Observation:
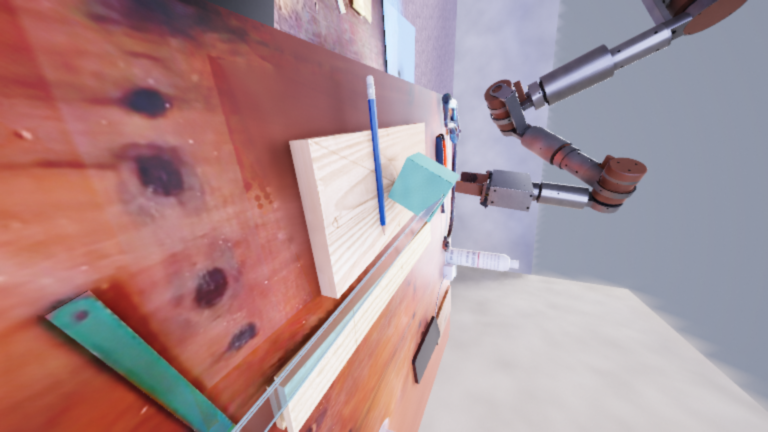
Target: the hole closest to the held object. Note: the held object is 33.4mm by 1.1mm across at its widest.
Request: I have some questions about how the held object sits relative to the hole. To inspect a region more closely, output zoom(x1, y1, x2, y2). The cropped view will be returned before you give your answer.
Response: zoom(380, 170, 480, 270)
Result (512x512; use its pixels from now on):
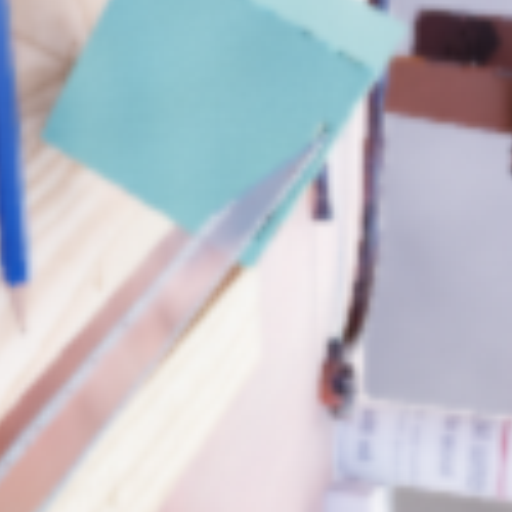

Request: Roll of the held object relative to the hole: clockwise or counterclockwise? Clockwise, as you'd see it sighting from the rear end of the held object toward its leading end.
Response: Clockwise

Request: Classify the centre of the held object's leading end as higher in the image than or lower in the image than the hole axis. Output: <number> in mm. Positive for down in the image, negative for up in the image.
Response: -2.2

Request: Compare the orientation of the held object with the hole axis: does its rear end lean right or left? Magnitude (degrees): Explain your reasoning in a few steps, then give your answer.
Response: Leading end at (269, 175)
50 mm back along its center line: (205, 254)
If it were straight, that would be at (205, 256)
The difference has a component of 0.1 px left
At about 5.06 px/mm, that's 0.1 / 5.06 = 0.0 mm
Its rear end leans asin(0.0 / 50) = 0° that way
=> 0 degrees

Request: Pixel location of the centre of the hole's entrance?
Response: (289, 182)

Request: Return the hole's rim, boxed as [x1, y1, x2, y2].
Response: [250, 119, 330, 241]

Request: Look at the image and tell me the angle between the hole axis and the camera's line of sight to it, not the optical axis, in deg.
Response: 23 degrees

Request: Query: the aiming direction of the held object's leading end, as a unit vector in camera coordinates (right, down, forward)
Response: [0.41, -0.34, 0.84]

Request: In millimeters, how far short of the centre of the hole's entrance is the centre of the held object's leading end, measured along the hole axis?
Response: Hard to tell from this far: about 0 to 29 mm. A closer look would help.

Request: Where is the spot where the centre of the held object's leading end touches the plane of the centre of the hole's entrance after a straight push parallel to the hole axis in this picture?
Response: (273, 170)
